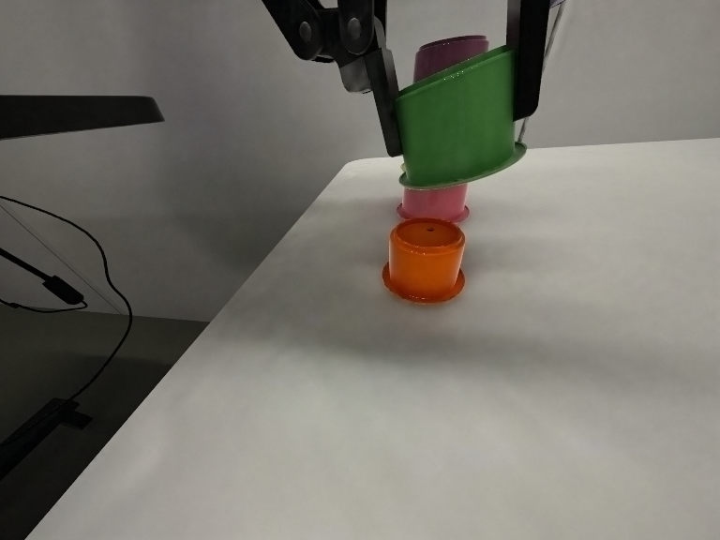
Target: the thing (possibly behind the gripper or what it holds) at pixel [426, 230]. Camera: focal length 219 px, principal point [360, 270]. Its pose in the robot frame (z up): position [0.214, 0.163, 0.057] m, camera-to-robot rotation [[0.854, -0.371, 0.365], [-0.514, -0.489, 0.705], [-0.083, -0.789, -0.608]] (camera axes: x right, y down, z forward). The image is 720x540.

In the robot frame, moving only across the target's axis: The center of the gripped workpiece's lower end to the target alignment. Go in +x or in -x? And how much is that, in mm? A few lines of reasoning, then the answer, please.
Move right ≈ -9.7 mm, along [0.64, -0.76, 0.00]
Move away from the camera ≈ -7.7 mm, along [0.76, 0.64, 0.00]
x: -9.7 × 0.64 + -7.7 × 0.76 = -12.1 mm
Answer: -x, 12.1 mm

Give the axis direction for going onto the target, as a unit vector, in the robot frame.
[0.00, 0.00, -1.00]

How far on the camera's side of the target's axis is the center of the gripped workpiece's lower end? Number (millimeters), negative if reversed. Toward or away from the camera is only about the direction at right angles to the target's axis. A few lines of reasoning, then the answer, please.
Lower end at [455, 167], target at [426, 230]
Gap along the axis ≈ 31.2 mm
Pushed straight on, it lands at [445, 225]
Its miss has a component of 6.3 px away from the camera
Scale that way ≈ 0.82 px/mm
Offset = 6.3 / 0.82 = 7.7 mm
Answer: -7.7

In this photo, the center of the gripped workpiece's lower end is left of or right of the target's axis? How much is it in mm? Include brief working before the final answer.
Lower end at [455, 167], target at [426, 230]
Gap along the axis ≈ 31.2 mm
Pushed straight on, it lands at [445, 225]
Its miss has a component of 18.1 px right
Scale that way ≈ 1.86 px/mm
Offset = 18.1 / 1.86 = 9.7 mm
Answer: right, 9.7 mm

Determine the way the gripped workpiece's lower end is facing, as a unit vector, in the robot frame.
[0.18, -0.17, -0.97]
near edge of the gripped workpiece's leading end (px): [455, 187]
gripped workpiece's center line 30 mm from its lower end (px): [449, 92]
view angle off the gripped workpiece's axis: 75°
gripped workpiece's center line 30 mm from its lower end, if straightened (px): [469, 86]
